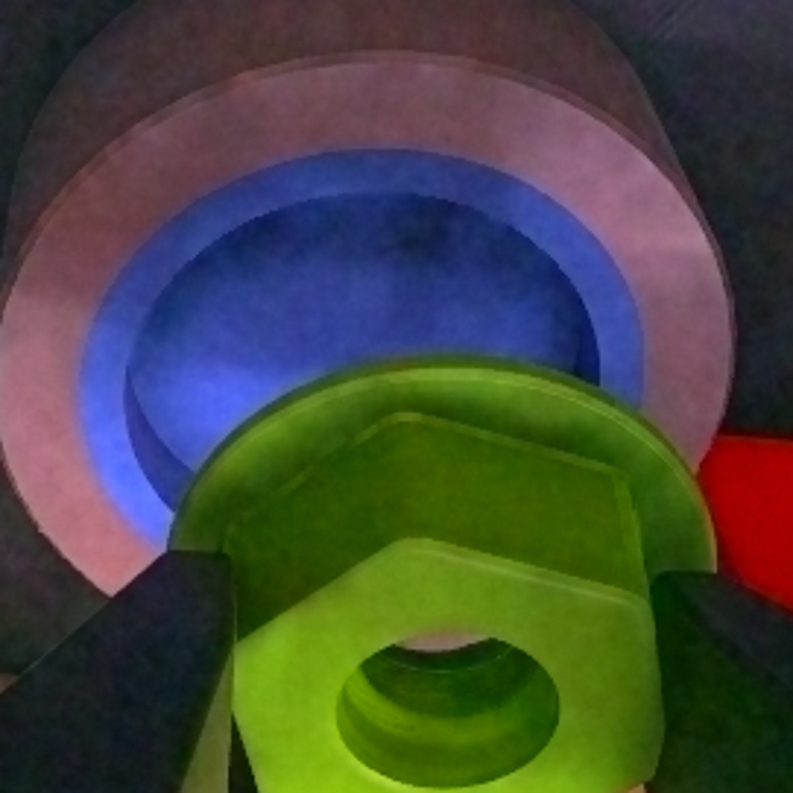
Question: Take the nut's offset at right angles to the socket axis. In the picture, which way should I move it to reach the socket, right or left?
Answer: left

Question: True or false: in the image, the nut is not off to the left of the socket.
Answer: True

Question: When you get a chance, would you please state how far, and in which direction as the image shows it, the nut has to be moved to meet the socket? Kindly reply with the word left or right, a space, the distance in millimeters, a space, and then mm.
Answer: left 3.2 mm

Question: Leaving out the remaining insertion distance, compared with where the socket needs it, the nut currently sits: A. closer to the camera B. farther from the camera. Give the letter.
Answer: A

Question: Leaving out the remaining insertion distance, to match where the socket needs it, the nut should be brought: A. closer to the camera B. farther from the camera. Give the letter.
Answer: B

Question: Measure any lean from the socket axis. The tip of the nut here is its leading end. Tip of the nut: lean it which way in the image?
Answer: Left

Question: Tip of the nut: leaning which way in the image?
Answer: Right
